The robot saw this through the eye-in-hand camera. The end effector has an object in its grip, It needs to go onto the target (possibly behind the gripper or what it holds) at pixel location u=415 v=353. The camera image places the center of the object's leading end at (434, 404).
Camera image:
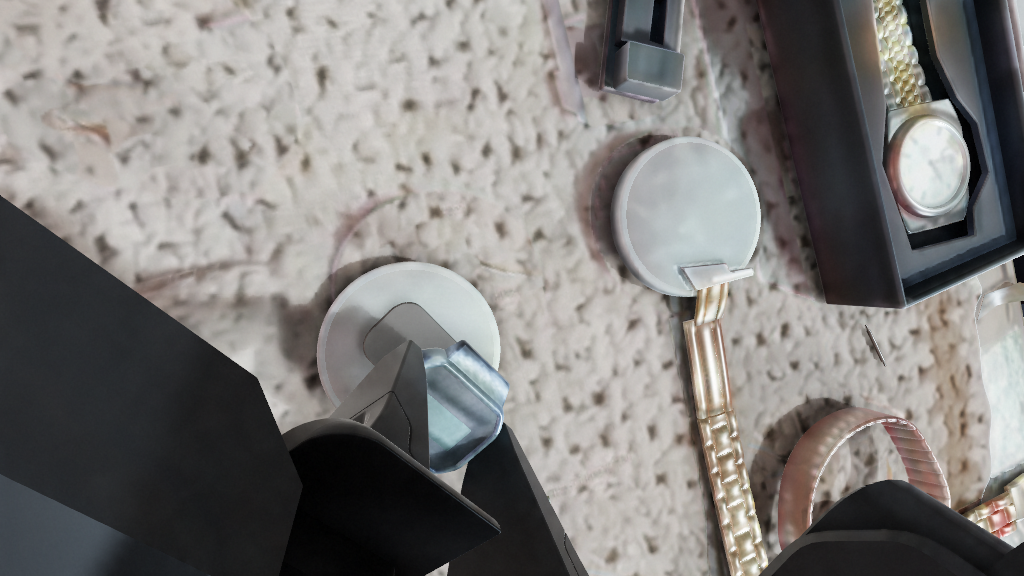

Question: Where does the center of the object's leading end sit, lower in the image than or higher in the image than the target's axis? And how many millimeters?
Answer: 12 mm lower
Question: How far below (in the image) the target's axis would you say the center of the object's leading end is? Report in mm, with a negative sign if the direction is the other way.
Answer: +12
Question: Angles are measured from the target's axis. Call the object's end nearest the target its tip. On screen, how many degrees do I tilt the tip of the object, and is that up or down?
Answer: 22°, down
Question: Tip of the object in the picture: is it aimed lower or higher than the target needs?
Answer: higher
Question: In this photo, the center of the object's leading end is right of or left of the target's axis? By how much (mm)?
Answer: 3 mm right
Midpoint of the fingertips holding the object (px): (441, 390)
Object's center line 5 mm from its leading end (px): (437, 415)
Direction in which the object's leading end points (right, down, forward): [-0.28, -0.39, 0.88]
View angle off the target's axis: 9 degrees
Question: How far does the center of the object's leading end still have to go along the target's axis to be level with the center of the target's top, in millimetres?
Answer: Hard to tell when looking along the axis: roughly 14 to 32 mm. A side view would help.
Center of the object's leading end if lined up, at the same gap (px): (422, 363)
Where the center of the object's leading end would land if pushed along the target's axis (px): (426, 389)
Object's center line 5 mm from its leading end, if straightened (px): (436, 409)
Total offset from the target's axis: 12 mm
